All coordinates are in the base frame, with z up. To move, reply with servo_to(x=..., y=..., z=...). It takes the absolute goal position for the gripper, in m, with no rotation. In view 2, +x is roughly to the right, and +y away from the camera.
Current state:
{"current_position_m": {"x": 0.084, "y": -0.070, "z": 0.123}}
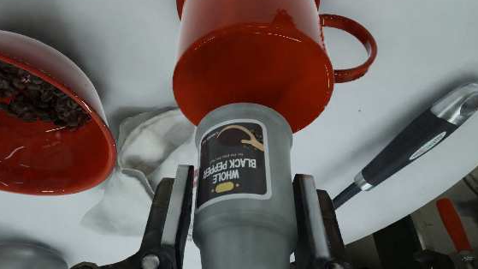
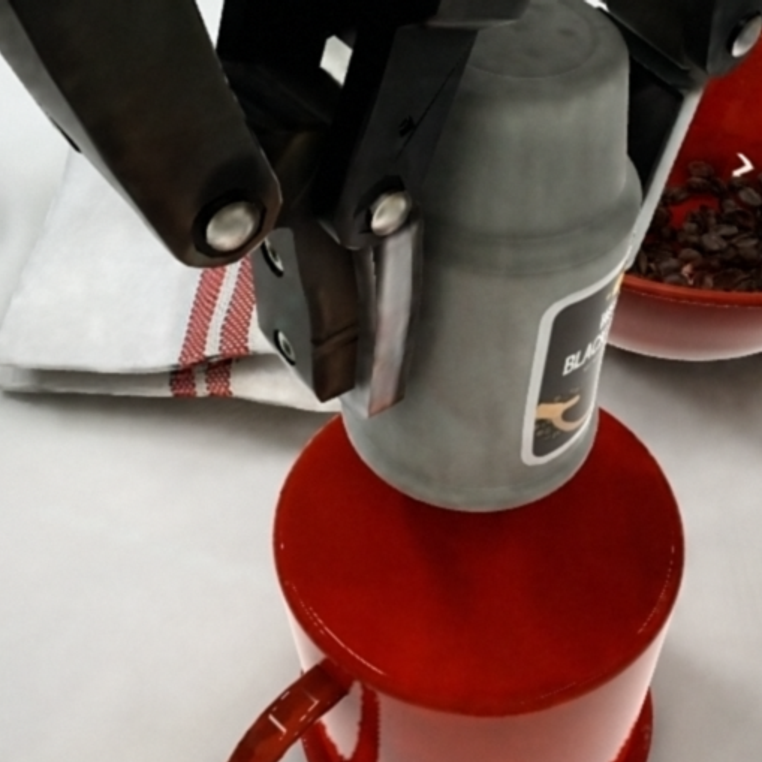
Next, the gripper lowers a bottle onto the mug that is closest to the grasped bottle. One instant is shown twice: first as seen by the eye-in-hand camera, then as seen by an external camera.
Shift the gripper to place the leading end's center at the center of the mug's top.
servo_to(x=0.088, y=-0.078, z=0.103)
